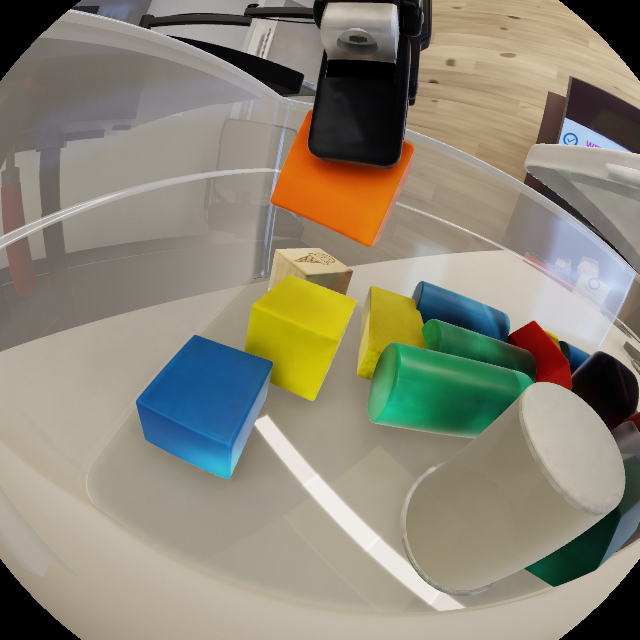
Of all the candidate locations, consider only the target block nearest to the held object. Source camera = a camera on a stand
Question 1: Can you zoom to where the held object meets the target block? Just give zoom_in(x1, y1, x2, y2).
zoom_in(210, 100, 490, 380)
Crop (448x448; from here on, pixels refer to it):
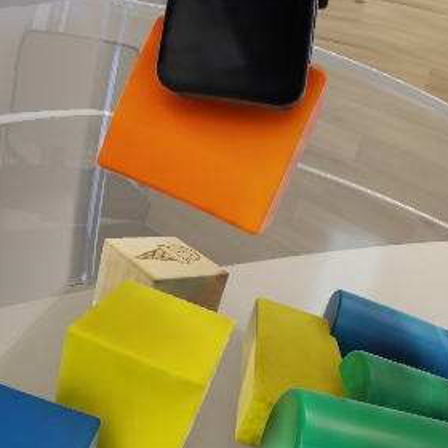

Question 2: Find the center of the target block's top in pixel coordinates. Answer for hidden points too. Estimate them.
[160, 321]

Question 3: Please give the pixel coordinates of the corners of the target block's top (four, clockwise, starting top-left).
[64, 326], [126, 277], [237, 317], [206, 382]

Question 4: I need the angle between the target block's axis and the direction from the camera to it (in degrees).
61.4 degrees

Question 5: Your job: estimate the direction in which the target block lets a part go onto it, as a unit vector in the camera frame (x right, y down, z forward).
[-0.24, 0.82, 0.53]

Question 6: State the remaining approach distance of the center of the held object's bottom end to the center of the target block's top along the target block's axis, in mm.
28 mm

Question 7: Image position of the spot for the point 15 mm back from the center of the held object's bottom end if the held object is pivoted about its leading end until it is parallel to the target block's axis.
[211, 124]

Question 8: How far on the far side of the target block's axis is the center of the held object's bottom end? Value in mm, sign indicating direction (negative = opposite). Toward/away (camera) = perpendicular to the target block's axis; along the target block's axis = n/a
0

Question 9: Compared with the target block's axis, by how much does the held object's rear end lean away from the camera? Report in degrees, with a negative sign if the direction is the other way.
7.5

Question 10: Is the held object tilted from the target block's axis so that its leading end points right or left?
Left

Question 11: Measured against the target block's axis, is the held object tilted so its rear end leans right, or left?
Right

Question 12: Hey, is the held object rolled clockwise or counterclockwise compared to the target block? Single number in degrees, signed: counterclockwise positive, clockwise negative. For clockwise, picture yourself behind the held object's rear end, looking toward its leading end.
-1.0

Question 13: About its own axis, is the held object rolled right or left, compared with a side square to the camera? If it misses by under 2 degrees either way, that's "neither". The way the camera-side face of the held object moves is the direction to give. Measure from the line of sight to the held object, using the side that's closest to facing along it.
Left
